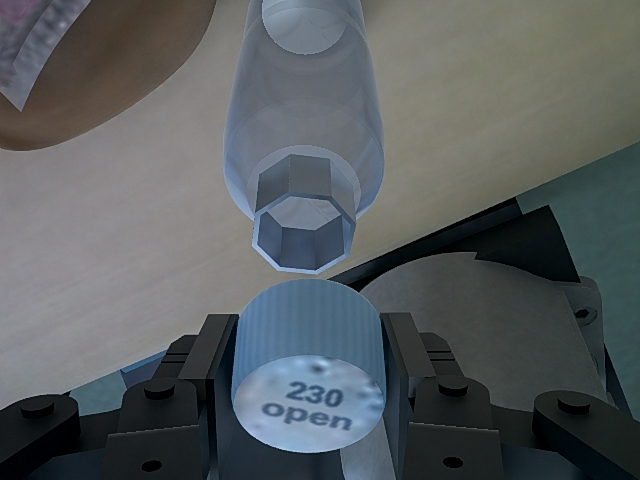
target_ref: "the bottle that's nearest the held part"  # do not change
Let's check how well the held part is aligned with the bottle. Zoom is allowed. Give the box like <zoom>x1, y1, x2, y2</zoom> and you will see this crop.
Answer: <zoom>150, 150, 450, 450</zoom>
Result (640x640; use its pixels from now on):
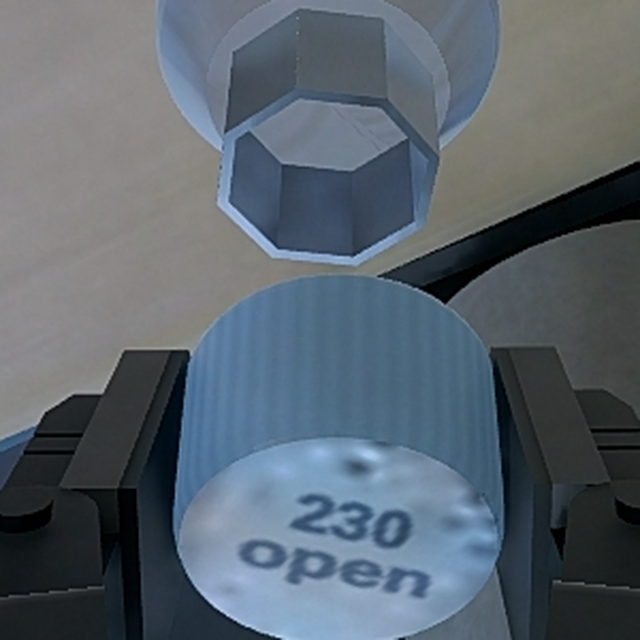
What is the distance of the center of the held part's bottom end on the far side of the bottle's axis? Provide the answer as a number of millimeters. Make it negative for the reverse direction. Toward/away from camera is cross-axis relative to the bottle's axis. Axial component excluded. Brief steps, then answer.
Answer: Leading end at (340, 387), bottle at (327, 181)
Gap along the axis ≈ 30.4 mm
Pushed straight on, it lands at (340, 213)
Its miss has a component of 31.8 px away from the camera
Scale that way ≈ 6.26 px/mm
Offset = 31.8 / 6.26 = 5.1 mm
Answer: 5.1
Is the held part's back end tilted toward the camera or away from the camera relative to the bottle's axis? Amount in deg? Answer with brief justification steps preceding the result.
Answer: Leading end at (340, 387)
20 mm back along its center line: (339, 530)
If it were straight, that would be at (341, 533)
The difference has a component of 2.6 px toward the camera
At about 6.49 px/mm, that's 2.6 / 6.49 = 0.4 mm
Its back end leans asin(0.4 / 20) = 1° that way, so its leading end points away from the camera
Answer: 1 degree toward
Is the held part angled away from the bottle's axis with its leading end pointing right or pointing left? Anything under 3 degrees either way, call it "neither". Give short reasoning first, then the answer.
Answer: Leading end at (340, 387)
20 mm back along its center line: (339, 530)
If it were straight, that would be at (341, 533)
The difference has a component of 2.1 px left
At about 10.11 px/mm, that's 2.1 / 10.11 = 0.2 mm
Its back end leans asin(0.2 / 20) = 1° that way, so its leading end points right
Answer: neither
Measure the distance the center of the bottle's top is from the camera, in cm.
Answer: 17.9 cm
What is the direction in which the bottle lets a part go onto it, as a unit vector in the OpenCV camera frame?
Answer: [-0.01, -0.62, 0.79]
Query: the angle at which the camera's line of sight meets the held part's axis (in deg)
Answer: 45
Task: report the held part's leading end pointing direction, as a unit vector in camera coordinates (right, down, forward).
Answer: [0.00, -0.60, 0.80]
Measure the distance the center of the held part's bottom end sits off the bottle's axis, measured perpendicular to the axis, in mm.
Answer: 5.3
